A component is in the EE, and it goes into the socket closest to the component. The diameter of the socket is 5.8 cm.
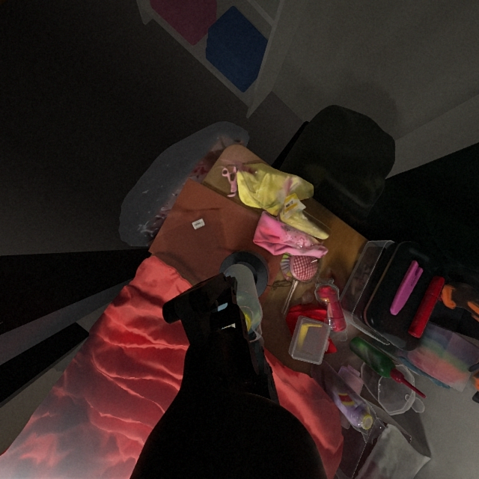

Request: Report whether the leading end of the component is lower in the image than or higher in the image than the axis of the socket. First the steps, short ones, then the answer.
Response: Leading end at (238, 277), socket at (242, 276)
Gap along the axis ≈ 20.0 mm
Pushed straight in, it lands at (241, 275)
Its miss has a component of 1.7 px up in the image
Scale that way ≈ 0.52 px/mm
Offset = 1.7 / 0.52 = 3.3 mm
=> Higher
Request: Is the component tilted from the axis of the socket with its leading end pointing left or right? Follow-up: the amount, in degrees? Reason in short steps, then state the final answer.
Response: Leading end at (238, 277)
50 mm back along its center line: (238, 291)
If it were straight, that would be at (228, 287)
The difference has a component of 9.1 px right
At about 0.66 px/mm, that's 9.1 / 0.66 = 13.8 mm
Its back end leans asin(13.8 / 50) = 16° that way, so its leading end points left
=> Left, 16 degrees
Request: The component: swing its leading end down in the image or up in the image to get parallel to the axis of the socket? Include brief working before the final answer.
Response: Leading end at (238, 277)
50 mm back along its center line: (238, 291)
If it were straight, that would be at (228, 287)
The difference has a component of 3.5 px down in the image
At about 0.69 px/mm, that's 3.5 / 0.69 = 5.1 mm
Its back end leans asin(5.1 / 50) = 6° that way, so its leading end points up in the image
=> Down
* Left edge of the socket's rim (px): (227, 275)
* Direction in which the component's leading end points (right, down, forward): [-0.01, -0.13, 0.99]
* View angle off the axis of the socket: 21 degrees
